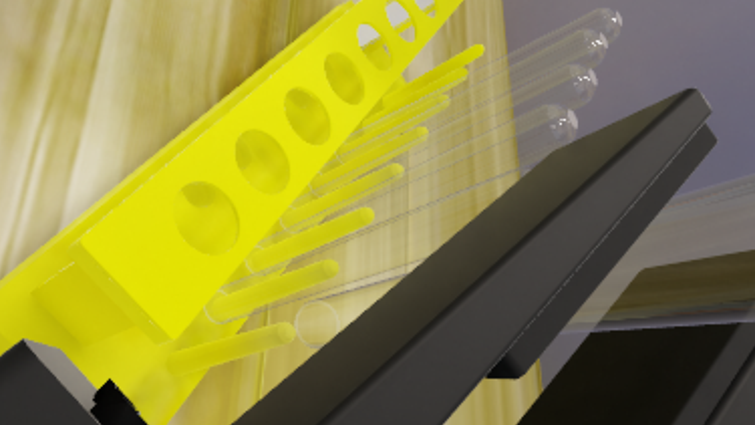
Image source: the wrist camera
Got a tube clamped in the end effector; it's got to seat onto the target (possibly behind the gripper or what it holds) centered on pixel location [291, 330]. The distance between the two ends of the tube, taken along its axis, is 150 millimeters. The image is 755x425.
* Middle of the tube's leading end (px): (317, 324)
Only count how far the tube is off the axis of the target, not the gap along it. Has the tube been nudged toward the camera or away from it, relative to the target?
Away from it
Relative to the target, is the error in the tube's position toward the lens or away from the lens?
Away from the lens
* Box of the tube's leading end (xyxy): [294, 300, 339, 348]
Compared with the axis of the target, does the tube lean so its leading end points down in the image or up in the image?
Up
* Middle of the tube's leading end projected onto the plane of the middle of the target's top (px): (308, 327)
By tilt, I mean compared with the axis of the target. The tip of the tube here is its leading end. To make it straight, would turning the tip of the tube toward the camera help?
Yes
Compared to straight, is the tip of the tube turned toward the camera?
No
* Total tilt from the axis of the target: 24°
